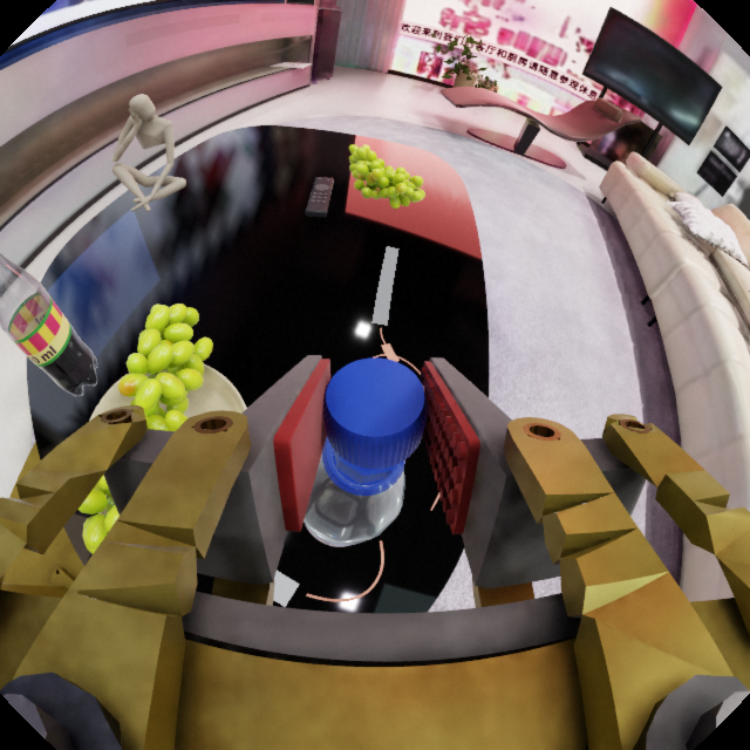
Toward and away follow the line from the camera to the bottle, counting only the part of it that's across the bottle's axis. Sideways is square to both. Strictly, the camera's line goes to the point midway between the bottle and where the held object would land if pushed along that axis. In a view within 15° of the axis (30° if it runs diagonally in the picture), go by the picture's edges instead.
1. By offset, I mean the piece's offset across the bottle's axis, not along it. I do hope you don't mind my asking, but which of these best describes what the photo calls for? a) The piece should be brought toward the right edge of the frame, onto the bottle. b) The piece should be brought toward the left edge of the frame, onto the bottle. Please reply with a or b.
a

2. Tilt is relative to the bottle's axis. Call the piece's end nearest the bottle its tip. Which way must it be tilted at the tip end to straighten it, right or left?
left

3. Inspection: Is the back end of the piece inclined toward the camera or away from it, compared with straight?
The back end is inclined 7° away from the camera.

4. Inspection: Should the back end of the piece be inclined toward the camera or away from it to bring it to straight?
The back end should be inclined 7° toward the camera.

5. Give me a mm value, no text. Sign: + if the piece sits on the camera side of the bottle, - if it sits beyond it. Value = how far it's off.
-2

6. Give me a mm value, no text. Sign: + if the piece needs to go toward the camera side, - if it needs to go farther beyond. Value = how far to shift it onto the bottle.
2
